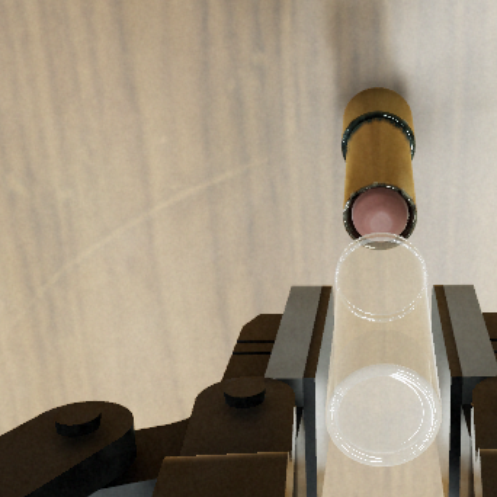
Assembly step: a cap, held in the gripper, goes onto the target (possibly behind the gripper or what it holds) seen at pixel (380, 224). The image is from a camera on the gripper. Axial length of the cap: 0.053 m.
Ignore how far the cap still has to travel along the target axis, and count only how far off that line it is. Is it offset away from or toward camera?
Away

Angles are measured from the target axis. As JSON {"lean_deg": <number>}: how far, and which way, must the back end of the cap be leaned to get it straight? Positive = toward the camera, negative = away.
{"lean_deg": -5}

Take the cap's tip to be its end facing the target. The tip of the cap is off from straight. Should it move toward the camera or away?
toward
